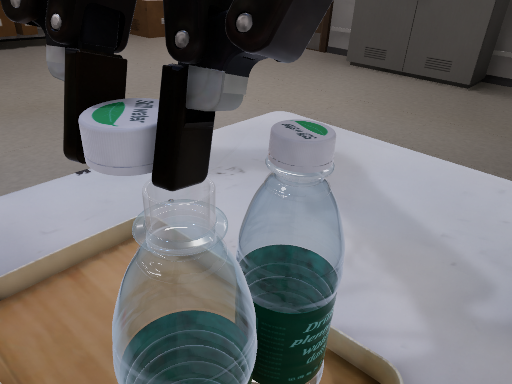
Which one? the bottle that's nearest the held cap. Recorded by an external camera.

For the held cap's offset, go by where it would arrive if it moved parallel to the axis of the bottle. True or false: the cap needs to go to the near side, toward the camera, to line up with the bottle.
True
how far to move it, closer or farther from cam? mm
closer, 8.0 mm
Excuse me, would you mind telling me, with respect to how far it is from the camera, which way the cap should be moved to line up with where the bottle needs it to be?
Nearer the camera
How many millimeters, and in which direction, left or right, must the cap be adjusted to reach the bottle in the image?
13.8 mm, right
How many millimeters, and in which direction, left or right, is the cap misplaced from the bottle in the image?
13.8 mm, left
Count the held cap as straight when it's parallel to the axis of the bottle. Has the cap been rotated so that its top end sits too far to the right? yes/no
no
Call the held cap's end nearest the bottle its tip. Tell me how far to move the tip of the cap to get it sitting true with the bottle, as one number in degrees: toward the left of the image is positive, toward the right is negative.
2°
